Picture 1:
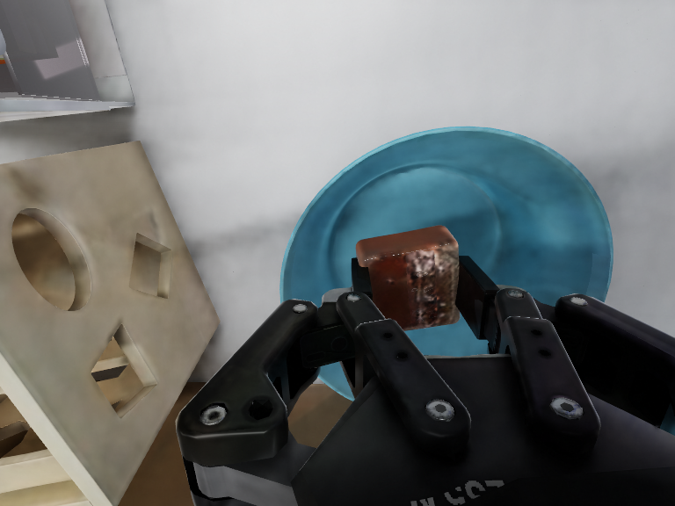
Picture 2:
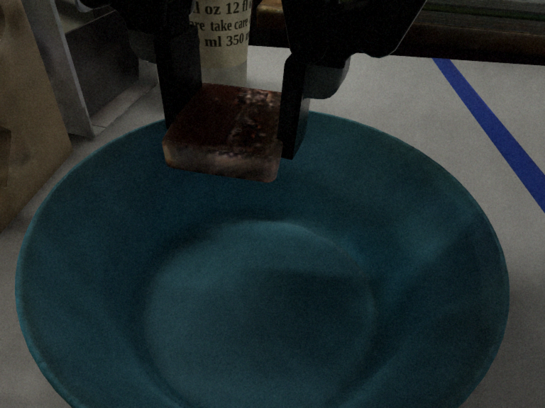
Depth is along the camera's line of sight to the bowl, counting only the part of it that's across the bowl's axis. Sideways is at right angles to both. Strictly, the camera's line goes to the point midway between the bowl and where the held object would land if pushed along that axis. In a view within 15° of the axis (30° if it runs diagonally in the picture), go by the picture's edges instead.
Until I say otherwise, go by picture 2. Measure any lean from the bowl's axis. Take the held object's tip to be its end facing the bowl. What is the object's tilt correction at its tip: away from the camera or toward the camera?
The tip needs 3° toward the camera.
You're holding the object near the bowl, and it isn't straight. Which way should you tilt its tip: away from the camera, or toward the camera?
toward
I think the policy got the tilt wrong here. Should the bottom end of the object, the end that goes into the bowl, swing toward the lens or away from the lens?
toward
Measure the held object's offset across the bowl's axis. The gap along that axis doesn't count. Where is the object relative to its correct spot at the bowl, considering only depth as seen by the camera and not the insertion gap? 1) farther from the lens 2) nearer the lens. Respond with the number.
1
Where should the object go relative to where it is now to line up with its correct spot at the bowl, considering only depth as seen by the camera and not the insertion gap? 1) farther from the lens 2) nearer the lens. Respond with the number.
2
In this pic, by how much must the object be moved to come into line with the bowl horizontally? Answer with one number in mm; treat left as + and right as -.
-15 mm
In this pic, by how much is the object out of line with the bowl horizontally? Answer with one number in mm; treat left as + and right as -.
+15 mm
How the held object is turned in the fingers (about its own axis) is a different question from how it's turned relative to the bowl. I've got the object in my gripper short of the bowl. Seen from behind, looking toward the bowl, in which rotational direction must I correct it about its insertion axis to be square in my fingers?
Clockwise
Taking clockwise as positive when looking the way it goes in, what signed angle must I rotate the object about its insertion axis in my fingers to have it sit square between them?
9°
